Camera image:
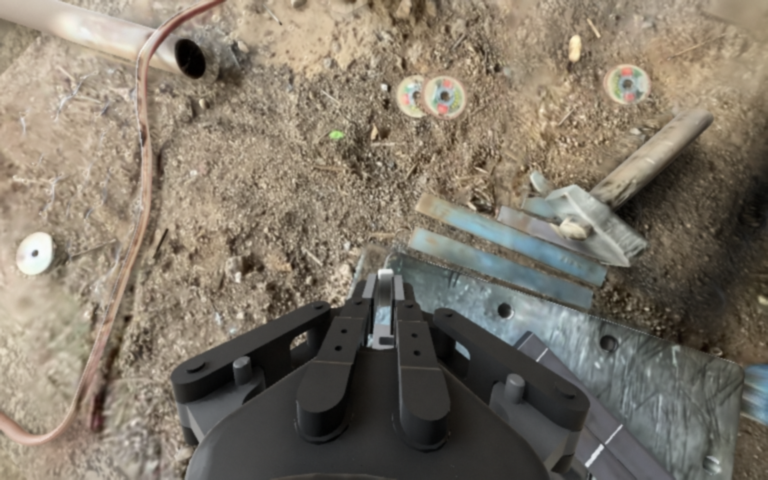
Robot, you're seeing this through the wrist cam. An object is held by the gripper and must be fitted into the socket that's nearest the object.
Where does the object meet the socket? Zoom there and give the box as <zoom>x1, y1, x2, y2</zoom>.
<zoom>320, 230, 450, 360</zoom>
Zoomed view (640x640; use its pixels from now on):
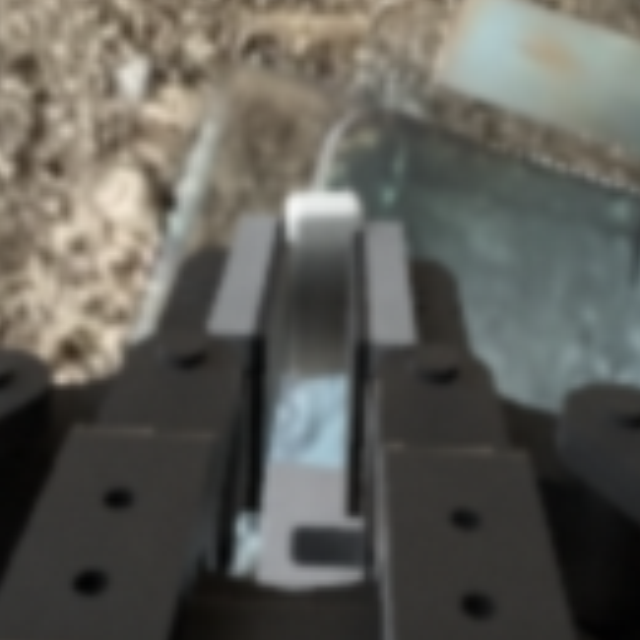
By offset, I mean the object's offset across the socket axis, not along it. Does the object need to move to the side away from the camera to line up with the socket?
No
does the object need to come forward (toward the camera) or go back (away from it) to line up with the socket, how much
forward, 8 mm
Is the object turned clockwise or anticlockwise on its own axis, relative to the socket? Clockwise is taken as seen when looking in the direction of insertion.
Anticlockwise
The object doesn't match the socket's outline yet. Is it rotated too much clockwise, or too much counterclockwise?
It's rotated too much counterclockwise.
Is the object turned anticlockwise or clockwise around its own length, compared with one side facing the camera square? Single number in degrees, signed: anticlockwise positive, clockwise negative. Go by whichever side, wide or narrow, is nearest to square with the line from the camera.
12
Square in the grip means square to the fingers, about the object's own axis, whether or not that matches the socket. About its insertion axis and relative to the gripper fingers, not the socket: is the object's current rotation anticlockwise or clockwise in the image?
anticlockwise
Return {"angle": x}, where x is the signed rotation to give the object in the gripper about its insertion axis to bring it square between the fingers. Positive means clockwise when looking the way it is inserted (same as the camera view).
{"angle": 13}
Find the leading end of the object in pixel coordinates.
(318, 368)
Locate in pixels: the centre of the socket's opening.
(330, 546)
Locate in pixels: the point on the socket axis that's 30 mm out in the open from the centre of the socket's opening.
(339, 381)
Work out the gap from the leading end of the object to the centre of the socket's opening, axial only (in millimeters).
26 mm
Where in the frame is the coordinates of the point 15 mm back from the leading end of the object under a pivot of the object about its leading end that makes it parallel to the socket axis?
(322, 281)
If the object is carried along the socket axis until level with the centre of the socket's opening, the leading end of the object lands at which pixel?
(311, 504)
